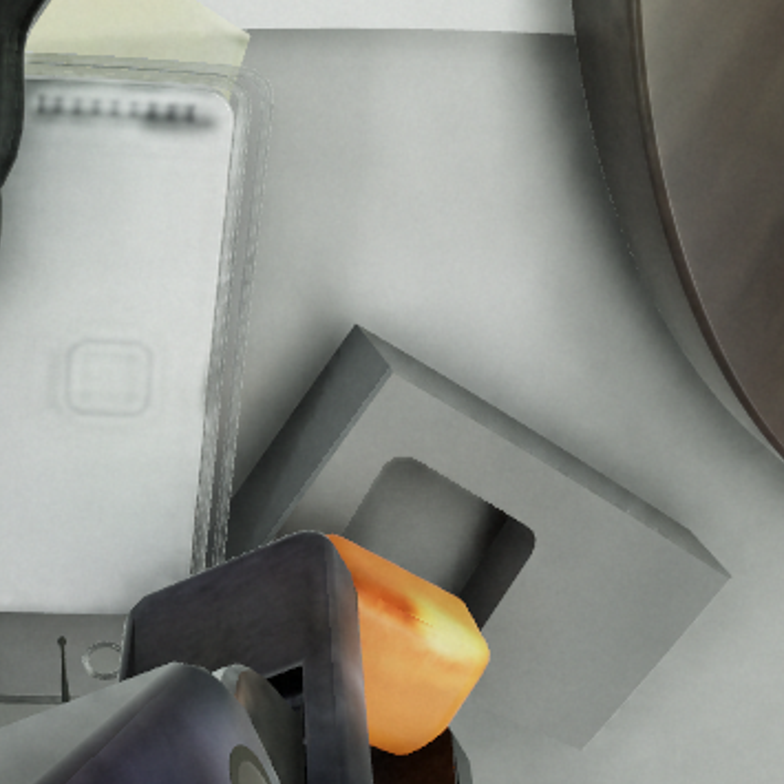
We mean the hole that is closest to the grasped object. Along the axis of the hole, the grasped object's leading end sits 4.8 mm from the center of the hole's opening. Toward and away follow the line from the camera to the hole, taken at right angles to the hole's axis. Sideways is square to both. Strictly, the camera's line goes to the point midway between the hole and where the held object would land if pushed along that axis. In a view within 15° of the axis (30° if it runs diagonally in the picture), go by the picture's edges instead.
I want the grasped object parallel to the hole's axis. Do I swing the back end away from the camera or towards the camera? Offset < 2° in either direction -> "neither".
neither
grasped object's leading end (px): [357, 615]
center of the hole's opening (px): [431, 558]
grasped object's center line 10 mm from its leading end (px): [387, 672]
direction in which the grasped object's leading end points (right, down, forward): [-0.25, -0.59, 0.77]
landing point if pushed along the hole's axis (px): [344, 590]
